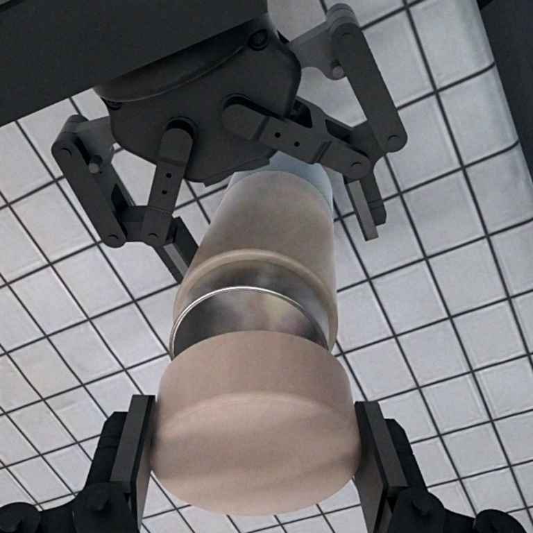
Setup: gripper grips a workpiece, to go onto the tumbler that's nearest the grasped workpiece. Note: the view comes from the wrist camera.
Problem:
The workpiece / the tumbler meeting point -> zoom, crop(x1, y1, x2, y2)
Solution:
crop(120, 233, 420, 533)
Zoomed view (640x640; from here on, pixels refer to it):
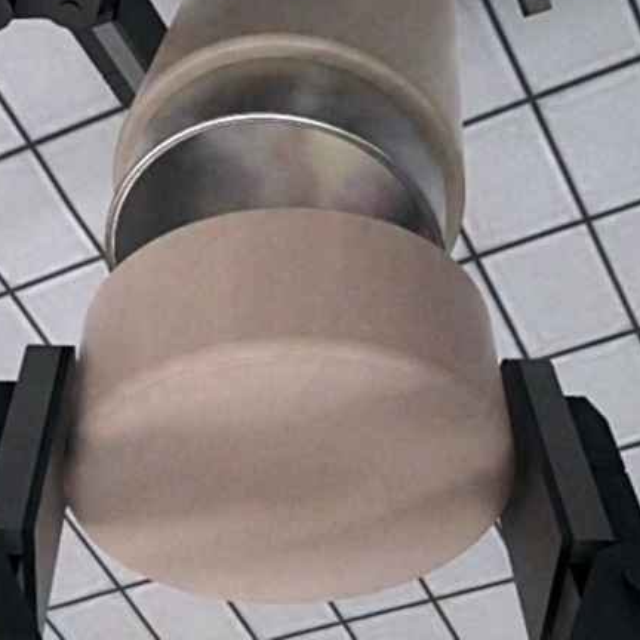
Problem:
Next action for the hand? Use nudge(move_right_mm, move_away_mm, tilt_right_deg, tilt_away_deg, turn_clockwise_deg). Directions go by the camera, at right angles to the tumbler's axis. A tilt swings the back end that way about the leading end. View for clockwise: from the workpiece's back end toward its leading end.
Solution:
nudge(-4.8, -5.6, -9, -11, 0)
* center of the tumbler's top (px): (273, 263)
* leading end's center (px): (287, 348)
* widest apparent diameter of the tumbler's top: 344 px
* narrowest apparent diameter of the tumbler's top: 280 px
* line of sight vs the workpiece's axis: 52°
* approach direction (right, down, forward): [0.09, -0.45, 0.89]
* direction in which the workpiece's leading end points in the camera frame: [-0.03, -0.63, 0.78]
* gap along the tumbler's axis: 13.2 mm
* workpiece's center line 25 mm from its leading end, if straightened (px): (267, 466)
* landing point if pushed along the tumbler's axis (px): (296, 296)
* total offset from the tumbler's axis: 7.4 mm
